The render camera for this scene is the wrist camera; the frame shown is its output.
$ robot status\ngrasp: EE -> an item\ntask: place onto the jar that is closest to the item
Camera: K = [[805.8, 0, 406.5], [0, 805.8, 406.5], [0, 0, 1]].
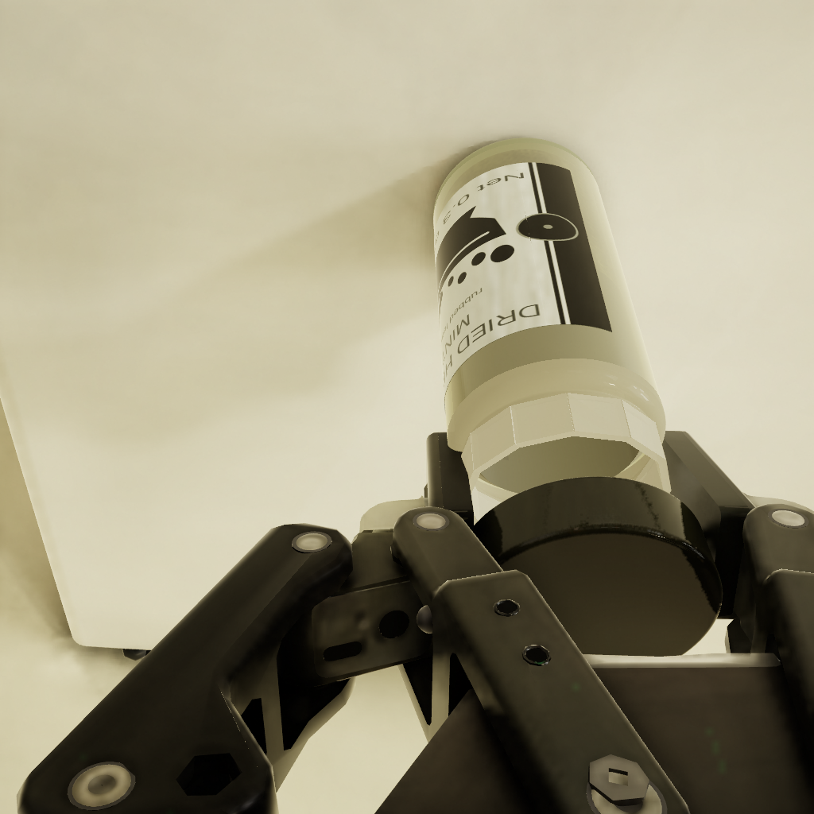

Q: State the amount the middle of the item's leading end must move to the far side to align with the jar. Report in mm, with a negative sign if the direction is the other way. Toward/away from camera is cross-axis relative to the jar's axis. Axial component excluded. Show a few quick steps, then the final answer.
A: Leading end at (578, 562), jar at (565, 496)
Gap along the axis ≈ 10.7 mm
Pushed straight on, it lands at (570, 513)
Its miss has a component of 17.2 px to the far side
Scale that way ≈ 2.9 px/mm
Offset = 17.2 / 2.9 = 5.9 mm
Final answer: -5.9
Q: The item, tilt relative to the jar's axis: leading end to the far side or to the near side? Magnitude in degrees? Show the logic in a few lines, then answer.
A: Leading end at (578, 562)
10 mm back along its center line: (588, 608)
If it were straight, that would be at (587, 613)
The difference has a component of 4.4 px to the near side
At about 2.58 px/mm, that's 4.4 / 2.58 = 1.7 mm
Its rear end leans asin(1.7 / 10) = 10° that way, so its leading end points to the far side
Final answer: 10° to the far side
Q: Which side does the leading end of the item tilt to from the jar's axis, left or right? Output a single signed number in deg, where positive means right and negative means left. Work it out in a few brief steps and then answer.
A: Leading end at (578, 562)
10 mm back along its center line: (588, 608)
If it were straight, that would be at (587, 613)
The difference has a component of 1.4 px right
At about 5.87 px/mm, that's 1.4 / 5.87 = 0.2 mm
Its rear end leans asin(0.2 / 10) = 1° that way, so its leading end points left
Final answer: -1
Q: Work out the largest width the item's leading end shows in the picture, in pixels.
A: 248
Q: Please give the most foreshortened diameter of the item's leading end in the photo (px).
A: 156
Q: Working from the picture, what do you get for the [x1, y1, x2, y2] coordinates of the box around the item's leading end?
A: [456, 475, 704, 634]
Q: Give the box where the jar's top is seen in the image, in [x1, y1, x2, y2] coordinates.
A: [462, 432, 670, 549]
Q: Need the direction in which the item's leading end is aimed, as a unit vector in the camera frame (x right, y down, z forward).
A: [0.00, -0.64, 0.77]
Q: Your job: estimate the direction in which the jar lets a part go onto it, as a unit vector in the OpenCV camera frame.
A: [-0.02, -0.76, 0.65]
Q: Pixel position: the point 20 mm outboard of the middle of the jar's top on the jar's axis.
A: (582, 594)
